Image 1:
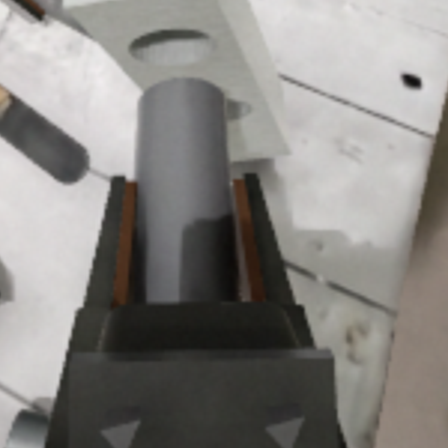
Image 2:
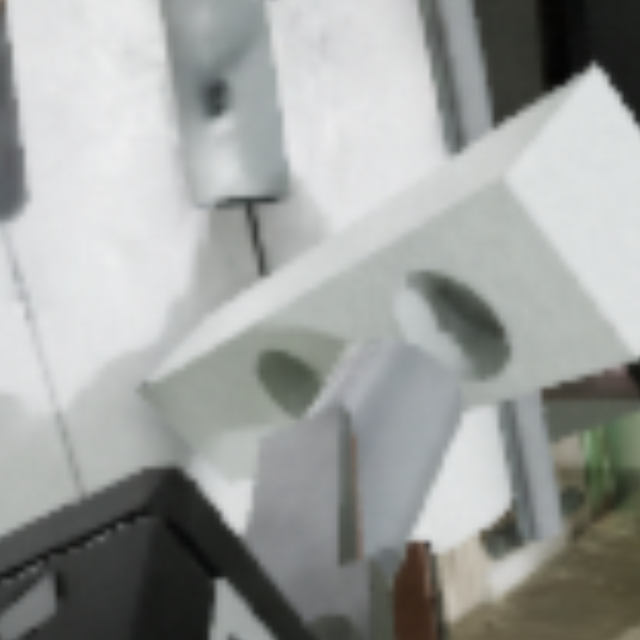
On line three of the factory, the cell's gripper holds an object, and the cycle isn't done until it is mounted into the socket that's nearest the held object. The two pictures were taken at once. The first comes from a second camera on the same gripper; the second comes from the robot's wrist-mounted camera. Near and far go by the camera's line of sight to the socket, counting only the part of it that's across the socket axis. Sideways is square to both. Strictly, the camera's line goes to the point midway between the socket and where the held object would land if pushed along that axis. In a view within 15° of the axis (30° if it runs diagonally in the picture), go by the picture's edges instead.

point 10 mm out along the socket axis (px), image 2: (427, 358)
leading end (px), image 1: (181, 103)
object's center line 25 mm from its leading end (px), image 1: (184, 177)
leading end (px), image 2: (400, 391)
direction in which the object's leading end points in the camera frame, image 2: [0.30, -0.71, 0.64]

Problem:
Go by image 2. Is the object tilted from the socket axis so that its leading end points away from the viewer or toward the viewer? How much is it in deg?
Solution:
away, 13 degrees
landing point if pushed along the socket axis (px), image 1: (179, 52)
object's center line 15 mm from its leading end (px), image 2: (377, 439)
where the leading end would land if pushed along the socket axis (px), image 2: (442, 337)
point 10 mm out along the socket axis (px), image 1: (173, 76)
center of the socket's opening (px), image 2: (450, 328)
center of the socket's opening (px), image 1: (173, 48)

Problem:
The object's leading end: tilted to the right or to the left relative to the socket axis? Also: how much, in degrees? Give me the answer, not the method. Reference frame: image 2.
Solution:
left, 8 degrees

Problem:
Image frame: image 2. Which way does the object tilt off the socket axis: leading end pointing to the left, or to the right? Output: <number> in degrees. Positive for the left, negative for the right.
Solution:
8

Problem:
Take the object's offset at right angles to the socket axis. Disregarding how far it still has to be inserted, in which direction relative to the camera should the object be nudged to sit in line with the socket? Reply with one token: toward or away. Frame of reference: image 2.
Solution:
toward

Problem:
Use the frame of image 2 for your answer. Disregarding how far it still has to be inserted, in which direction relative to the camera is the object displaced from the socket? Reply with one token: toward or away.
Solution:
away
